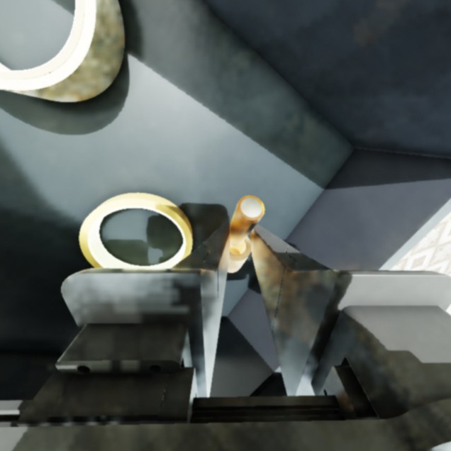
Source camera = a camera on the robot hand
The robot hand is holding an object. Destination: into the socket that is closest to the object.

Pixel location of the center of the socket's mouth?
(236, 245)

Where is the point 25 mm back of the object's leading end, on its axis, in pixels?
(241, 225)

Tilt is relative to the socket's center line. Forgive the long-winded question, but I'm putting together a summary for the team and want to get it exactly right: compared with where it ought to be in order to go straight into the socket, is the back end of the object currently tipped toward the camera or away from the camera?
Toward

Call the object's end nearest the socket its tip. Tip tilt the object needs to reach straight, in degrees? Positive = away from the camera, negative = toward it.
-3°

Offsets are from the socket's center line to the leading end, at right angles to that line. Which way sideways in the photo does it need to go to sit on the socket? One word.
right

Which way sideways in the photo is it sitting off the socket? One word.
left

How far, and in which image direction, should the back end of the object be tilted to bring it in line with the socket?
4° to the left

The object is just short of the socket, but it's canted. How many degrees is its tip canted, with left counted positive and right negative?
+4°

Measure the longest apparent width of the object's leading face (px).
18 px

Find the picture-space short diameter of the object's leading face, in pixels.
17 px

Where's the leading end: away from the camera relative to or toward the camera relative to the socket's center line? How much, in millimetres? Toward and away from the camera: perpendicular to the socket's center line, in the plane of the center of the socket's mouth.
away, 2.2 mm

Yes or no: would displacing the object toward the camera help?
Yes

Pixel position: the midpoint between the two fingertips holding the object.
(237, 231)

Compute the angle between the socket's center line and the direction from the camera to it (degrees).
20°
